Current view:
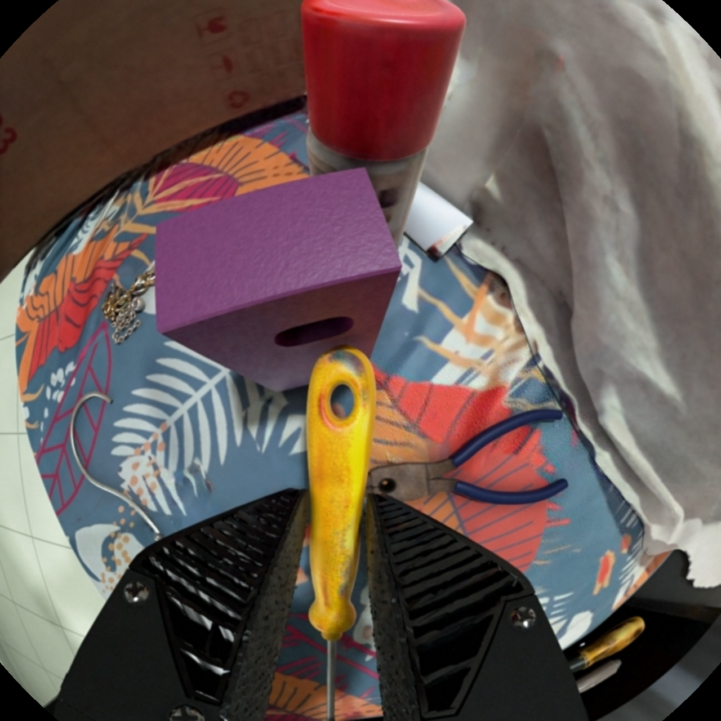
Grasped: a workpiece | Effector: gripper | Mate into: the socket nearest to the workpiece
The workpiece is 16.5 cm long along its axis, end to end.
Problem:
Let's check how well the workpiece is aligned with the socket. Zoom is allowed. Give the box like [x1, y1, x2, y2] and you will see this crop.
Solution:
[130, 240, 500, 610]
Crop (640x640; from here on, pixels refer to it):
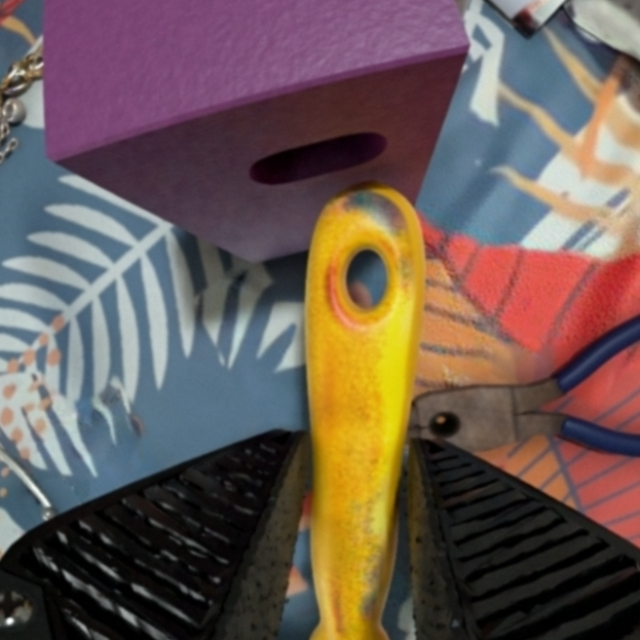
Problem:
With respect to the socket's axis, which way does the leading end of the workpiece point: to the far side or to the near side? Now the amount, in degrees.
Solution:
4° to the near side
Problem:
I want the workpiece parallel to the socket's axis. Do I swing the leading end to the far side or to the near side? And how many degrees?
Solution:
4° to the far side
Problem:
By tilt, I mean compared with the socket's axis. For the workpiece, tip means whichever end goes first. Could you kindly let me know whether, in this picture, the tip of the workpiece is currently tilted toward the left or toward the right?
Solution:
The tip is tilted toward the right.
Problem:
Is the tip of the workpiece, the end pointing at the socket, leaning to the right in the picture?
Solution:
Yes
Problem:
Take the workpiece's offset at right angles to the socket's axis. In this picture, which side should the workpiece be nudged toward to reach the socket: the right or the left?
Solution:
It should be nudged toward the left.
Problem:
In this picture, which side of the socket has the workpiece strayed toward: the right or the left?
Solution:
It has strayed toward the right.
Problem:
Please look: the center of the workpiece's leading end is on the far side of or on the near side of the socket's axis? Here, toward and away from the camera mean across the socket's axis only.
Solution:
Far side
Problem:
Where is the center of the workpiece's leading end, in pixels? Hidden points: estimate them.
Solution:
(371, 180)
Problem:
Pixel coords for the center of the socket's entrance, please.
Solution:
(318, 160)
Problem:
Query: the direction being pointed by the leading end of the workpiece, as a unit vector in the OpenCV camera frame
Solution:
[0.05, -0.99, 0.12]
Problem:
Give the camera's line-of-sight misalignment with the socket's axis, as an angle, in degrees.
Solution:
73
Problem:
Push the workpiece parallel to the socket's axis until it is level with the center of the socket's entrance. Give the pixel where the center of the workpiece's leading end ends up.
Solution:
(368, 169)
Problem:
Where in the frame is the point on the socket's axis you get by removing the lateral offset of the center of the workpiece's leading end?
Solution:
(321, 173)
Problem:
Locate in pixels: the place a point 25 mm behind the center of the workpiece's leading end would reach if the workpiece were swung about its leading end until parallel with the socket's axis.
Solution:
(411, 329)
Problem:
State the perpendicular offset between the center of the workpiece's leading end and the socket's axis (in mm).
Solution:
14
